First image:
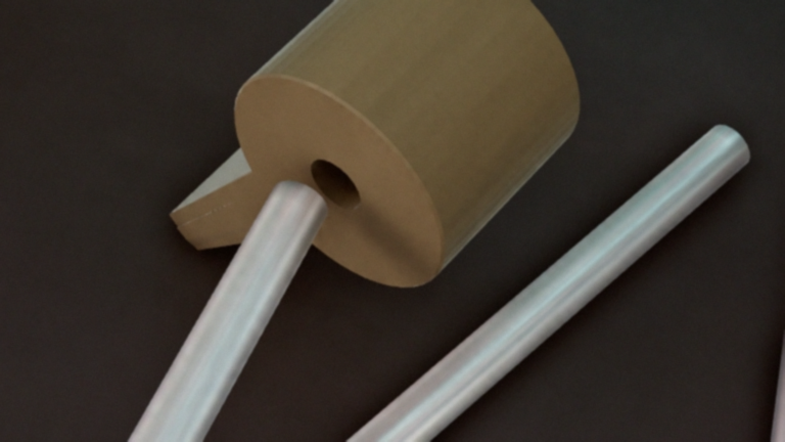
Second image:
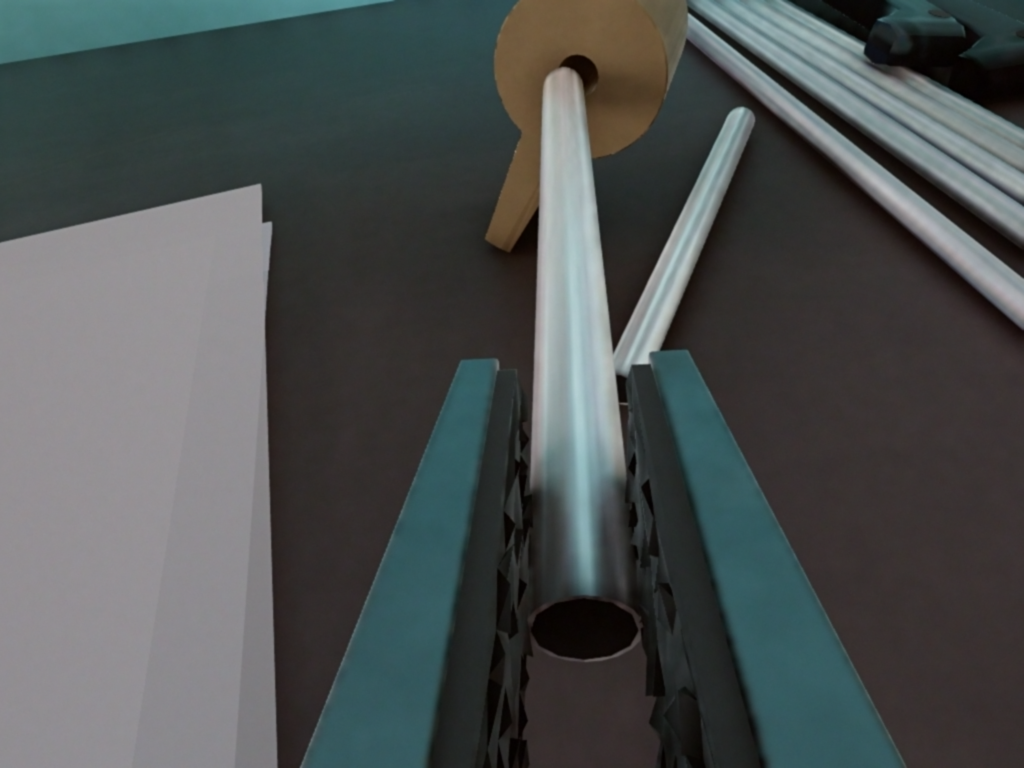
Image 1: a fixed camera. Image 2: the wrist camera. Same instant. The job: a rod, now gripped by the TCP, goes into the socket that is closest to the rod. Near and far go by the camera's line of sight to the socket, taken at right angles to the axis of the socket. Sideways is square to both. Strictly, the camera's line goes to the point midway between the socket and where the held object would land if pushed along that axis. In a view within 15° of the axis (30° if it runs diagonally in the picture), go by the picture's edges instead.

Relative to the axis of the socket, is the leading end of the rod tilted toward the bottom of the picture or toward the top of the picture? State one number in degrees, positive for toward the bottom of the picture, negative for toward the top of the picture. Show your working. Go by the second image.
Leading end at (563, 88)
50 mm back along its center line: (565, 152)
If it were straight, that would be at (511, 169)
The difference has a component of 20.9 px toward the top of the picture
At about 3.92 px/mm, that's 20.9 / 3.92 = 5.3 mm
Its rear end leans asin(5.3 / 50) = 6° that way, so its leading end points toward the bottom of the picture
=> 6

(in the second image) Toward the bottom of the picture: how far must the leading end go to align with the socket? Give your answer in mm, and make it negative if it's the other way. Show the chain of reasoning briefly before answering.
Leading end at (563, 88), socket at (577, 76)
Gap along the axis ≈ 7.2 mm
Pushed straight in, it lands at (569, 78)
Its miss has a component of 3.2 px toward the bottom of the picture
Scale that way ≈ 3.45 px/mm
Offset = 3.2 / 3.45 = 0.9 mm
=> -0.9

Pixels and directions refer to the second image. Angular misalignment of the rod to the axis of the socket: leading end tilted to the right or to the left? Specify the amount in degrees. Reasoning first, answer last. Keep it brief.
Leading end at (563, 88)
50 mm back along its center line: (565, 152)
If it were straight, that would be at (511, 169)
The difference has a component of 51.8 px to the right
At about 4.11 px/mm, that's 51.8 / 4.11 = 12.6 mm
Its rear end leans asin(12.6 / 50) = 15° that way, so its leading end points to the left
=> 15 degrees left

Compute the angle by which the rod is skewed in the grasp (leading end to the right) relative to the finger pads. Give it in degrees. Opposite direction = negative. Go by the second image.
0
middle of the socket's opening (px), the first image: (335, 184)
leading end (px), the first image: (300, 201)
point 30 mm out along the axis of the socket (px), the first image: (233, 284)
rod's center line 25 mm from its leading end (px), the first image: (245, 298)
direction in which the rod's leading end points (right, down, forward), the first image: [0.38, -0.72, 0.58]
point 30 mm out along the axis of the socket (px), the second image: (551, 119)
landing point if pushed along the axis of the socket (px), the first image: (324, 178)

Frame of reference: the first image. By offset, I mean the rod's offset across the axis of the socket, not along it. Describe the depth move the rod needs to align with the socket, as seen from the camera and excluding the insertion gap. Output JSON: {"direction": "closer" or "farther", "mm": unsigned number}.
{"direction": "closer", "mm": 1.3}

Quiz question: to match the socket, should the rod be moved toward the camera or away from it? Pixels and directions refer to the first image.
Toward it
